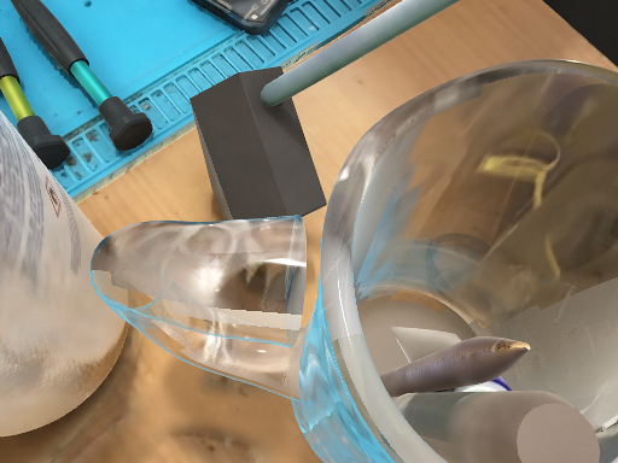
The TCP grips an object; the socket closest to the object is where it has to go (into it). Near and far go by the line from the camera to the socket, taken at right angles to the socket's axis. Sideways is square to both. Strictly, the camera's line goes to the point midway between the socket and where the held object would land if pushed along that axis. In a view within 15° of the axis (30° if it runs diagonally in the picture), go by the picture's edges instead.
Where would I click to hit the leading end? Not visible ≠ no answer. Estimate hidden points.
(264, 98)
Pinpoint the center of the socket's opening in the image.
(275, 95)
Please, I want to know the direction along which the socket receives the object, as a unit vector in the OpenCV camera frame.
[-0.73, 0.15, 0.67]
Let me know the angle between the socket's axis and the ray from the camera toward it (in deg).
49°
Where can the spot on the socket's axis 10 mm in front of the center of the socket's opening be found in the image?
(300, 83)
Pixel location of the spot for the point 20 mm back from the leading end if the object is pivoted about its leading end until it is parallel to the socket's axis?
(317, 74)
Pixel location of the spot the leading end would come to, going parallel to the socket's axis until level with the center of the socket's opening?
(263, 99)
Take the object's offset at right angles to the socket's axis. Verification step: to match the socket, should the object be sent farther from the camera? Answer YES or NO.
YES
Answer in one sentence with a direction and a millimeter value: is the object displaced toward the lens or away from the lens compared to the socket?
It is displaced 5 mm toward the lens.
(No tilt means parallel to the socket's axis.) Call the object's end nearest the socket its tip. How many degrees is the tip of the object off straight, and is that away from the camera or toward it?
3°, away from the camera
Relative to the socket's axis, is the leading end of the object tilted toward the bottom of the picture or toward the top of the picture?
down
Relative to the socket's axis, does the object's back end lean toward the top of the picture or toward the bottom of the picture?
up
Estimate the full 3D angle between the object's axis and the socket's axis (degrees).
6°
